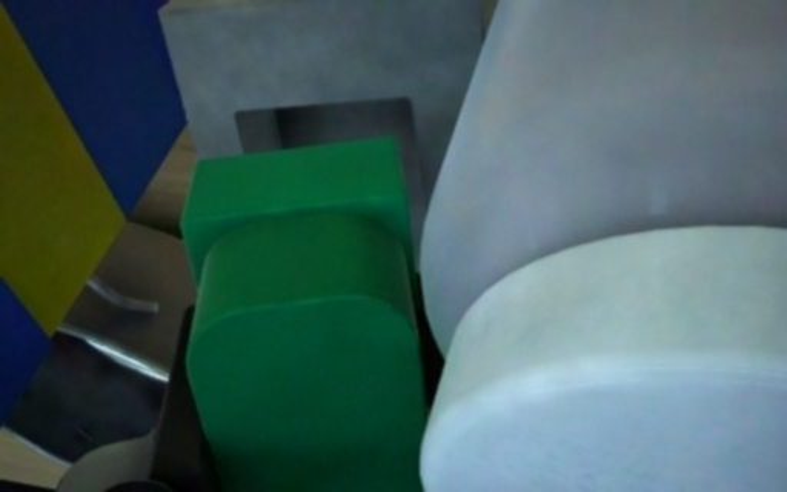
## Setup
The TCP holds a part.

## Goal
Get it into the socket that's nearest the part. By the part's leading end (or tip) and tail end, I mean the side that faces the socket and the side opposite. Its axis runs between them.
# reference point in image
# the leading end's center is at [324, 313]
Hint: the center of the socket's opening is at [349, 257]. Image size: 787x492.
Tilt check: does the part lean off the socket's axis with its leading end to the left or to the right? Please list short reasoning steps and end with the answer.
Leading end at [324, 313]
30 mm back along its center line: [327, 437]
If it were straight, that would be at [284, 434]
The difference has a component of 42.2 px to the right
At about 7.03 px/mm, that's 42.2 / 7.03 = 6.0 mm
Its tail end leans asin(6.0 / 30) = 12° that way, so its leading end points to the left
=> Left
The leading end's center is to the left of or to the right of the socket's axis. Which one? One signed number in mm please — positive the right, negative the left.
-1.0
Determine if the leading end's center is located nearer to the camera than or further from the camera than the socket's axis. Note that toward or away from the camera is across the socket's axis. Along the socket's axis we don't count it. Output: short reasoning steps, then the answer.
Leading end at [324, 313], socket at [349, 257]
Gap along the axis ≈ 24.6 mm
Pushed straight in, it lands at [349, 241]
Its miss has a component of 15.6 px nearer to the camera
Scale that way ≈ 4.28 px/mm
Offset = 15.6 / 4.28 = 3.6 mm
=> Nearer
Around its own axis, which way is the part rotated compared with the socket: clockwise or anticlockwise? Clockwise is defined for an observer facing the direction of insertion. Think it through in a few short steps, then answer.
Across its leading end, its midline runs from [234, 324] to [414, 301]
Matched to the socket, that would run from [235, 327] to [414, 298]
So it's rolled about 2° clockwise
=> Clockwise
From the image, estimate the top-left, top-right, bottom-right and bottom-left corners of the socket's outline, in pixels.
[233, 111], [410, 96], [448, 383], [299, 387]
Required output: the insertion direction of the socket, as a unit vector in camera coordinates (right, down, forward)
[0.13, -0.51, 0.85]
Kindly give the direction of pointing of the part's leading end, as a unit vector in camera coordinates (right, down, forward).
[-0.08, -0.52, 0.85]
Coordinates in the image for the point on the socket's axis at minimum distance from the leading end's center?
[325, 330]
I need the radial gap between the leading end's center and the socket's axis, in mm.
3.8 mm
